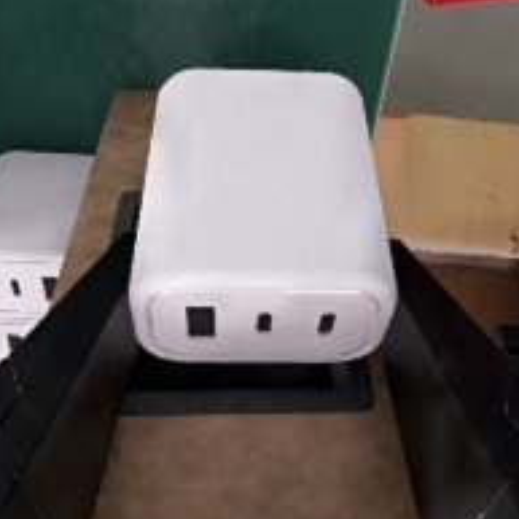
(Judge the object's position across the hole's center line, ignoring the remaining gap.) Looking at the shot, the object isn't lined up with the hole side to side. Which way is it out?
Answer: Right
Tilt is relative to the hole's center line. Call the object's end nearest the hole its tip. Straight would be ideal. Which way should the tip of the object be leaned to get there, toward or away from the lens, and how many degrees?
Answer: Toward the lens, 10.9°
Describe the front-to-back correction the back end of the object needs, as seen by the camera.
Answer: Leaning away from the camera
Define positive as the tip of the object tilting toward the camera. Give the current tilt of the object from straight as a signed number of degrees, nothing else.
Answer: -10.9
